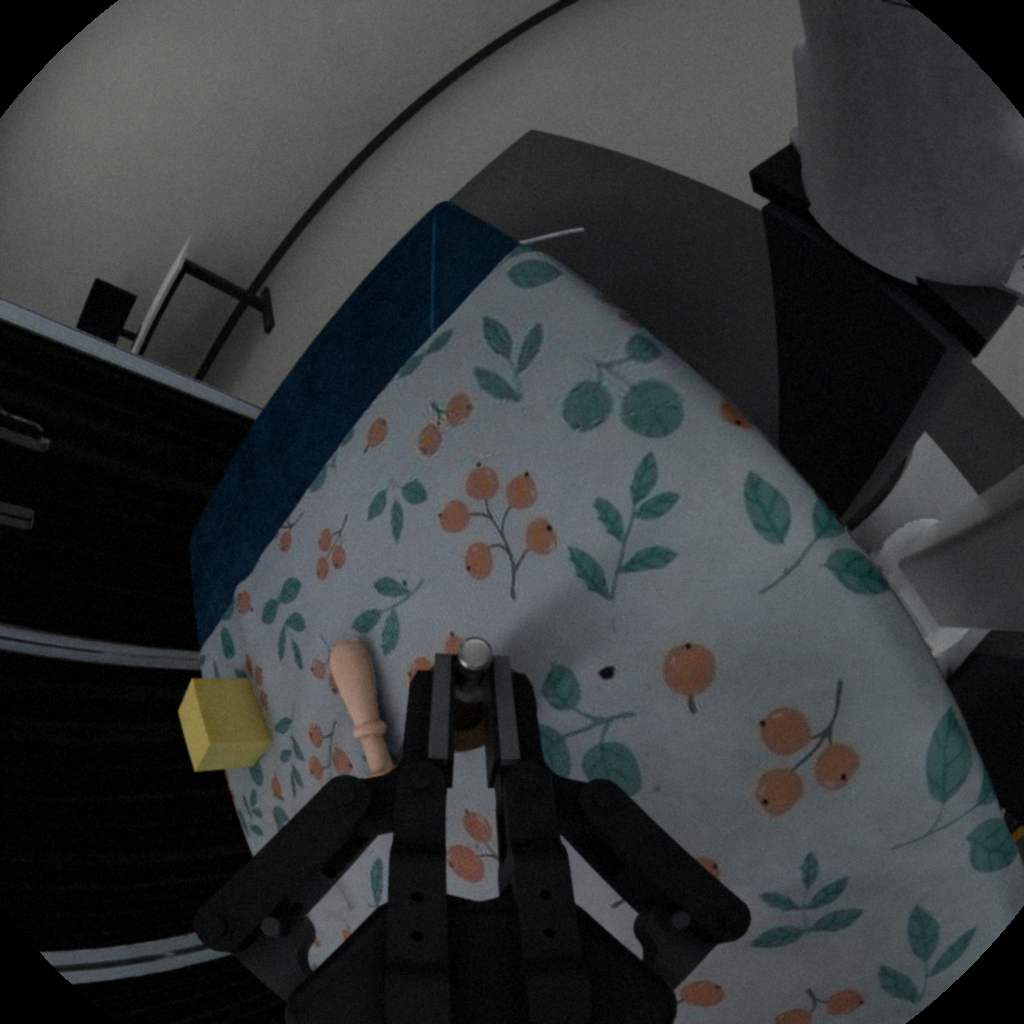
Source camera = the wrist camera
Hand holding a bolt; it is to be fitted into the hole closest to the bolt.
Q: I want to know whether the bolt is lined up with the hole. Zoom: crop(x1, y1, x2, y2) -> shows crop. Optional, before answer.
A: crop(390, 610, 550, 770)
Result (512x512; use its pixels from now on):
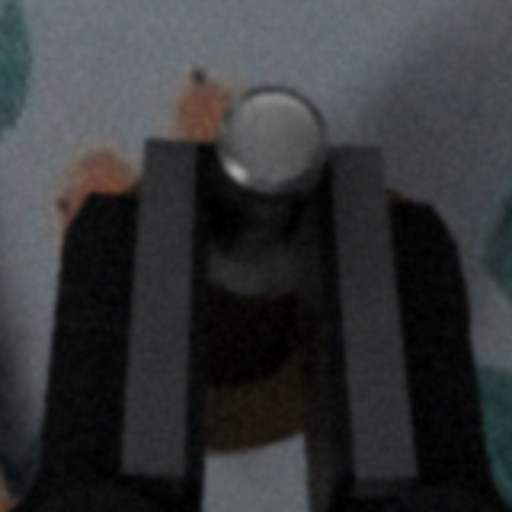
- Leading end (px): [245, 239]
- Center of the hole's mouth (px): [224, 300]
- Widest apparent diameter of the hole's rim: 179 px
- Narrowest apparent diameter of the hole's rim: 171 px
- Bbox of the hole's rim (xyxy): [134, 215, 313, 387]
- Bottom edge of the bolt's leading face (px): [243, 305]
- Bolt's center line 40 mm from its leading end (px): [266, 162]
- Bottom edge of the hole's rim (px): [221, 387]
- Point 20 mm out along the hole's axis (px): [234, 275]
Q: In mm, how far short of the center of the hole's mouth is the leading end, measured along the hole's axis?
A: Unclear from nearly end-on: about 0 to 17 mm. A side view would settle it.
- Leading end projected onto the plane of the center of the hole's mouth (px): [244, 241]
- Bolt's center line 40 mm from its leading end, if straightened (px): [274, 162]
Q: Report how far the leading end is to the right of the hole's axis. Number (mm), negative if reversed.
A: +2.2
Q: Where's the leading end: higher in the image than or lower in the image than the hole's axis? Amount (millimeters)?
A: Higher, 7.4 mm
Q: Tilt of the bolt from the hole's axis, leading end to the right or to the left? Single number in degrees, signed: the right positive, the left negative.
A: +1
